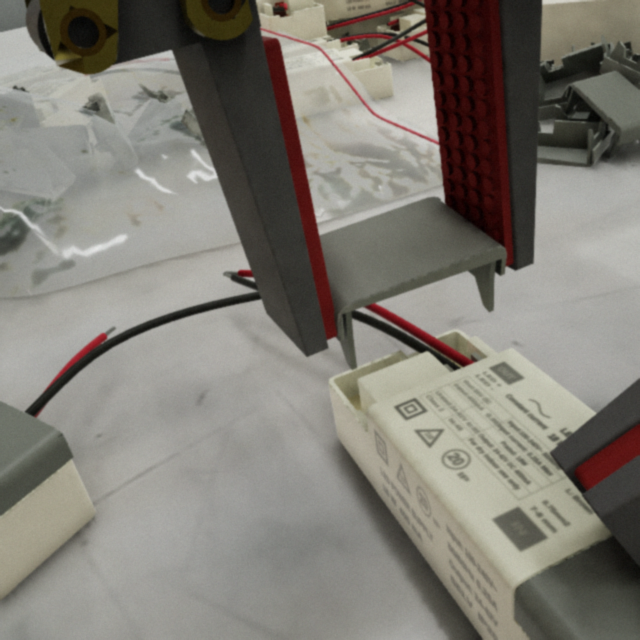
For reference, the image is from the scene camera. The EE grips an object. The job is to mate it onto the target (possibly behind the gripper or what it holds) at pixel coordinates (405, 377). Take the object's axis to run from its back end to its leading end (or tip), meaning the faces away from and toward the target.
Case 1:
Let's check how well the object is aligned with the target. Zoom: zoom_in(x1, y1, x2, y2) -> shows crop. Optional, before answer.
zoom_in(270, 170, 510, 410)
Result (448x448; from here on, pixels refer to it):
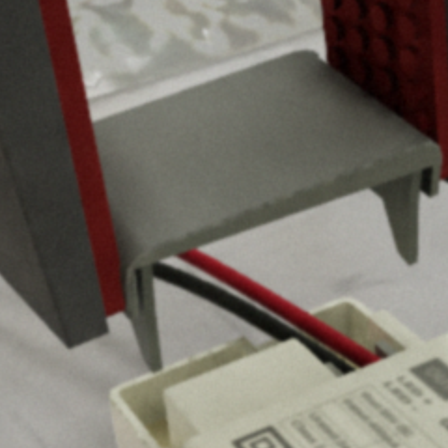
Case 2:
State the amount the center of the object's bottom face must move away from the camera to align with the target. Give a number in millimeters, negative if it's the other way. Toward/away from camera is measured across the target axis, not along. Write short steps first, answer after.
Leading end at [239, 264], target at [252, 386]
Gap along the axis ≈ 18.2 mm
Pushed straight on, it lands at [251, 384]
Its miss has a component of 2.1 px farther from the camera
Scale that way ≈ 4.88 px/mm
Offset = 2.1 / 4.88 = 0.4 mm
Answer: -0.4
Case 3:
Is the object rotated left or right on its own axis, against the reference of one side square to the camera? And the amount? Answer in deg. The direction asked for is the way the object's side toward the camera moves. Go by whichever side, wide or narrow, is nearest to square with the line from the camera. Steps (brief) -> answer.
Across its leading end, its midline runs from [107, 317] to [362, 215]
Square to the camera, that would run from [91, 268] to [391, 261]
So it's rolled about 31° right
Answer: right, 31°
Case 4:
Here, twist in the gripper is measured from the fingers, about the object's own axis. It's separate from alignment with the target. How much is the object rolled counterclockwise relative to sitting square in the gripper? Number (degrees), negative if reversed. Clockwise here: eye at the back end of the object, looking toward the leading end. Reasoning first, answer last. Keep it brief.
Across its leading end, its midline runs from [107, 317] to [362, 215]
Square in the fingers, that would run from [106, 317] to [363, 216]
So it's rolled about 1° counterclockwise
Answer: 1
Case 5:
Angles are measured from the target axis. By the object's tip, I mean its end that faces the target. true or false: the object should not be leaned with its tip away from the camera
true
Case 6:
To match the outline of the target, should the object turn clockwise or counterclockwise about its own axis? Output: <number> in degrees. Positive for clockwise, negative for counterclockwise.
2
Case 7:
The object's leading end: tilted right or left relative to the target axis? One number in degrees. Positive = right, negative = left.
-4
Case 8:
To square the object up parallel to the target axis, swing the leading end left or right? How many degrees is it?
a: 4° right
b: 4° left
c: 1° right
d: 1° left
a
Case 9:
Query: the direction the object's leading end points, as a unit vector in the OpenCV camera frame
[0.09, 0.77, 0.64]
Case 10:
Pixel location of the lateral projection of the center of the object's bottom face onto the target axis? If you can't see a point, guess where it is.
[240, 266]
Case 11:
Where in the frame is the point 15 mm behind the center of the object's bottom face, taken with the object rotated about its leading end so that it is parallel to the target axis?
[227, 154]
